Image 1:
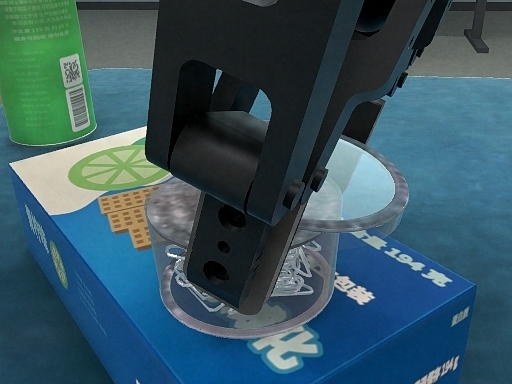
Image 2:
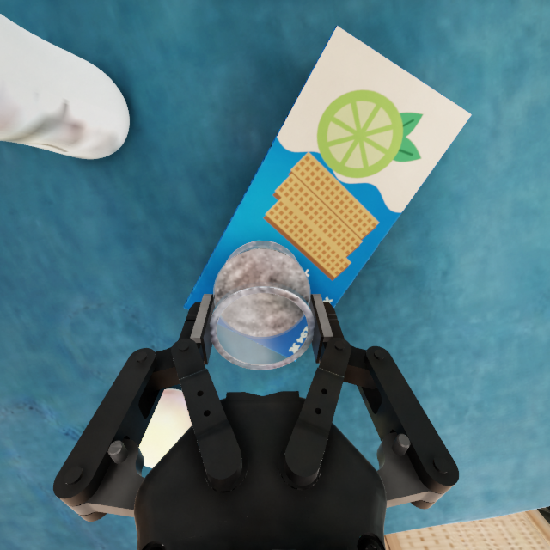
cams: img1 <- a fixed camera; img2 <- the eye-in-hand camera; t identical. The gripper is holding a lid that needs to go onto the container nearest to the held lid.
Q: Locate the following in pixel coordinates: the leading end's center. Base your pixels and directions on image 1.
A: (295, 184)
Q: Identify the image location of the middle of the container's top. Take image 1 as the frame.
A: (244, 200)
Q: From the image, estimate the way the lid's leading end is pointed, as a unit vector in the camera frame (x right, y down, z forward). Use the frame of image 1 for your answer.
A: [-0.15, 0.85, 0.50]
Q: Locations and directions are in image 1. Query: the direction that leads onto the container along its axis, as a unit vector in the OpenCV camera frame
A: [0.03, 0.89, 0.45]
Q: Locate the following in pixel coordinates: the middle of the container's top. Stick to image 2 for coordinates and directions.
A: (262, 295)
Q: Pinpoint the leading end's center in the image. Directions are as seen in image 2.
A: (262, 325)
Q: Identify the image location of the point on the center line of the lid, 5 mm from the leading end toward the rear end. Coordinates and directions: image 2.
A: (262, 331)
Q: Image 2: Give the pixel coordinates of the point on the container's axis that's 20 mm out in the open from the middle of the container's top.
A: (262, 309)
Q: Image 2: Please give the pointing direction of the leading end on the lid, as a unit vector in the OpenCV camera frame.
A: [-0.06, -0.48, 0.88]
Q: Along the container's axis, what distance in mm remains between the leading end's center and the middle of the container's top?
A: 8 mm
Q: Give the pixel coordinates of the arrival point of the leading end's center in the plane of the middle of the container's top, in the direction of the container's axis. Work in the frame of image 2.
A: (262, 319)
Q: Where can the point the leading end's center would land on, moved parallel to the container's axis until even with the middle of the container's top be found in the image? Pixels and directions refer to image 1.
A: (295, 209)
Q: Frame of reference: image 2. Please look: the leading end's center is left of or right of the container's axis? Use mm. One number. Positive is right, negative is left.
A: 0
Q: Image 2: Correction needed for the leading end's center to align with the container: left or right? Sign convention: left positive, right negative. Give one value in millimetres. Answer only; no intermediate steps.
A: 0
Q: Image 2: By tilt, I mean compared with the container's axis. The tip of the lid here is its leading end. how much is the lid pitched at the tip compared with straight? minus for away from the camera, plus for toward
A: +11°
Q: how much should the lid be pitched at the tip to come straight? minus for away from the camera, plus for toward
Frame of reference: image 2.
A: -11°
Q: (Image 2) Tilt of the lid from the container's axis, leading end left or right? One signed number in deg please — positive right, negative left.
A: -1
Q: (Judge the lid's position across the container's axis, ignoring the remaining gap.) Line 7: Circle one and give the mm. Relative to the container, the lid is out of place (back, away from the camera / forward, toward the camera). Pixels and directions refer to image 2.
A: Back, away from the camera, 16 mm
